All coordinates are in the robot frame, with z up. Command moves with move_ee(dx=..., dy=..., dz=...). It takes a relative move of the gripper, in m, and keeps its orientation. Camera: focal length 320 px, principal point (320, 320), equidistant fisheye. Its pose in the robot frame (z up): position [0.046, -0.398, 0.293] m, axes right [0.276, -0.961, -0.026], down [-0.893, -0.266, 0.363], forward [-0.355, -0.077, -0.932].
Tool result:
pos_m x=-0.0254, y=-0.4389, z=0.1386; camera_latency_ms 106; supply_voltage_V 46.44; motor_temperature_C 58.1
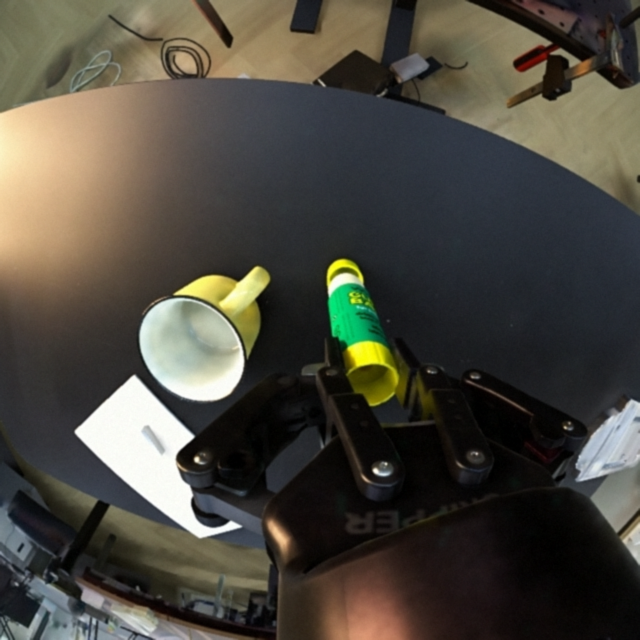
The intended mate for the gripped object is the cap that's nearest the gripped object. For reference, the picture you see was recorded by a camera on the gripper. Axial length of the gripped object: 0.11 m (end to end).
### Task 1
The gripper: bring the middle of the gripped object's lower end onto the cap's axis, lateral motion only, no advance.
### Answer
move_ee(dx=-0.0023, dy=-0.0018, dz=0.0000)

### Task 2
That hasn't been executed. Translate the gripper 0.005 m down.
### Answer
move_ee(dx=0.0000, dy=0.0000, dz=-0.0050)
